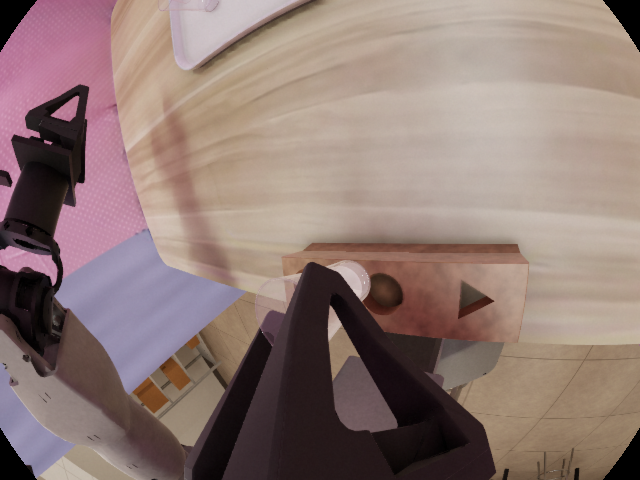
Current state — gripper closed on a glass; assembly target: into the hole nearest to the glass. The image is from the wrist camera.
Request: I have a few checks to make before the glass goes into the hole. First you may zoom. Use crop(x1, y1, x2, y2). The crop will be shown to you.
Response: crop(320, 180, 460, 320)
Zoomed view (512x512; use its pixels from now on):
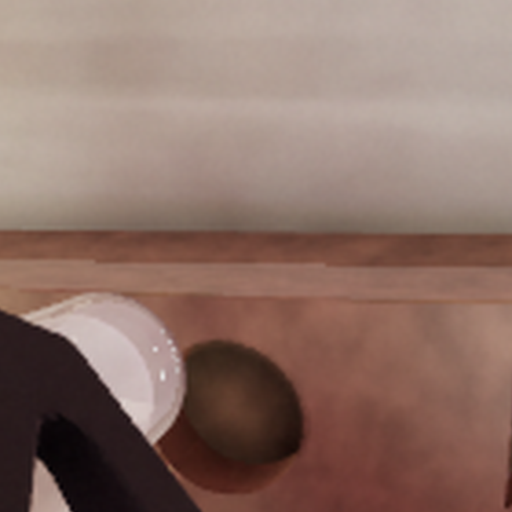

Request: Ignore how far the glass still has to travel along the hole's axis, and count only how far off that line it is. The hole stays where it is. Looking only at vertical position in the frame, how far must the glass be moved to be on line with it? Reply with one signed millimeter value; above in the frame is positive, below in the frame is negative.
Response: -16 mm

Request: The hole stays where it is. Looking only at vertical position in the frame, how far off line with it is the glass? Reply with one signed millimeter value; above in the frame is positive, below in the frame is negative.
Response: +16 mm

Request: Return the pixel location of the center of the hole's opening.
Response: (224, 419)

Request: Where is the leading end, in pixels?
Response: (112, 369)

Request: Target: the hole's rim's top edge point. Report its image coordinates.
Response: (229, 341)

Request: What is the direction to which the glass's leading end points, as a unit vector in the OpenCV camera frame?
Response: [0.52, -0.14, 0.84]

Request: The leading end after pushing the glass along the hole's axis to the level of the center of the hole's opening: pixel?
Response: (181, 326)

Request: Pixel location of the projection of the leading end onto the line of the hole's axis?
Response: (162, 478)
